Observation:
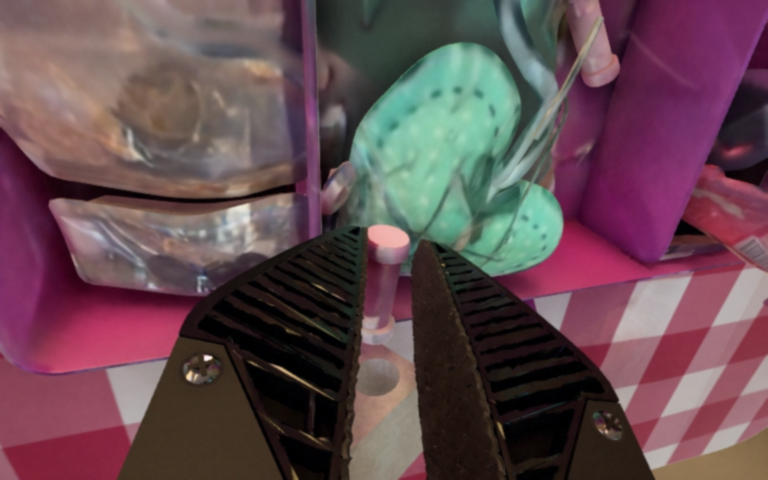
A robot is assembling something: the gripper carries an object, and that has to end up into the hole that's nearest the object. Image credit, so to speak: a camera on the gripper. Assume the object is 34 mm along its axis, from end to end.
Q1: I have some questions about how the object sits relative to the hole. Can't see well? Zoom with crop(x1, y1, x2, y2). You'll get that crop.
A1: crop(220, 210, 470, 460)
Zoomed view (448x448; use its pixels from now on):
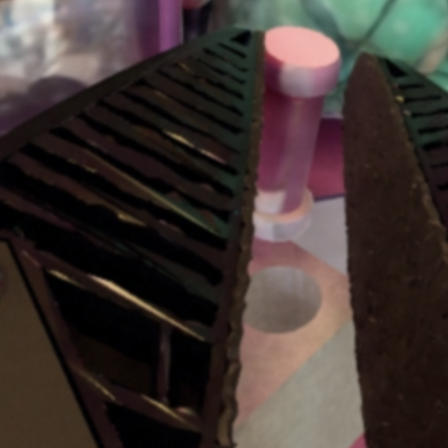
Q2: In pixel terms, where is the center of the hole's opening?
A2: (277, 298)
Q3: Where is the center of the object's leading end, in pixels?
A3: (272, 217)
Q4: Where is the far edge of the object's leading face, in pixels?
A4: (271, 192)
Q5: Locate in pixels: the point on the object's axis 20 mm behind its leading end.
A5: (293, 121)
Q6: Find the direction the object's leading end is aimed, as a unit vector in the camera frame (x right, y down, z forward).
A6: [-0.18, 0.85, 0.50]
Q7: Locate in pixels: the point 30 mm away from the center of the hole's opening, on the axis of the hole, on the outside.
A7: (268, 161)
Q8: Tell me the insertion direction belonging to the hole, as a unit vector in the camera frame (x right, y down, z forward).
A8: [0.04, 0.87, 0.50]
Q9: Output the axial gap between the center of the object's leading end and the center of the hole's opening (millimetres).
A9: 16.1 mm
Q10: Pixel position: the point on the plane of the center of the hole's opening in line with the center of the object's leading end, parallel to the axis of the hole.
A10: (277, 285)
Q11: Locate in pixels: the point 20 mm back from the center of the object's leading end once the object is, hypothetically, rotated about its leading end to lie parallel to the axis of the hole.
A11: (266, 119)
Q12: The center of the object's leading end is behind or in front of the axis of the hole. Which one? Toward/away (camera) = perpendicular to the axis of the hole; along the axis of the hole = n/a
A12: Behind
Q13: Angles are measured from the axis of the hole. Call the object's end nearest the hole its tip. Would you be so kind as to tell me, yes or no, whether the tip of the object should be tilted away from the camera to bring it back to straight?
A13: No
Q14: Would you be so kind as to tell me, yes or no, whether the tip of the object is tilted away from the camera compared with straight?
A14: Yes
